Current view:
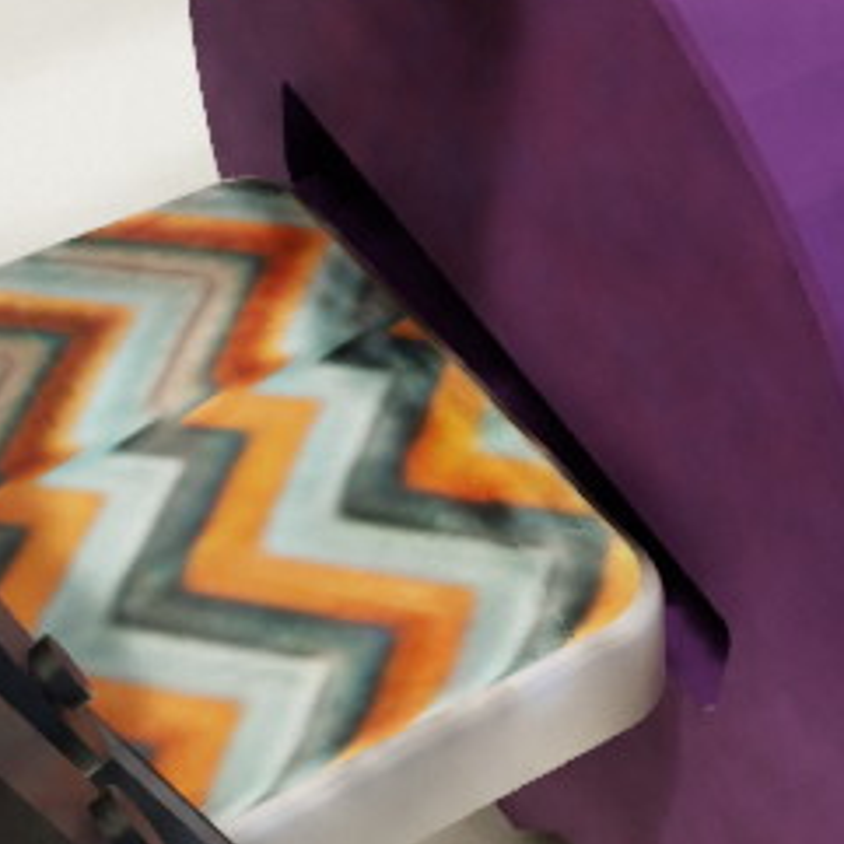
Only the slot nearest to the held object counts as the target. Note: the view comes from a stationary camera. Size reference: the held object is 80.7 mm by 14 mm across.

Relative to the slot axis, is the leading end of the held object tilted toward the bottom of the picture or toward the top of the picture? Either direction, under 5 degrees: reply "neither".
neither
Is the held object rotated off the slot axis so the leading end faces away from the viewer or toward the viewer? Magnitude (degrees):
Toward, 1 degree
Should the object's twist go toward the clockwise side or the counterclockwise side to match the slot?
clockwise
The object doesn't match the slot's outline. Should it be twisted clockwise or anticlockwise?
clockwise
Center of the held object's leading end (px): (460, 397)
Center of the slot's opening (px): (478, 371)
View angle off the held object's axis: 70 degrees
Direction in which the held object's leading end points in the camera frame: [0.85, -0.37, 0.38]
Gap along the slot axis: 2.5 mm
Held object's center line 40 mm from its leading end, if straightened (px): (88, 567)
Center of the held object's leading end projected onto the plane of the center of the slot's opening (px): (482, 387)
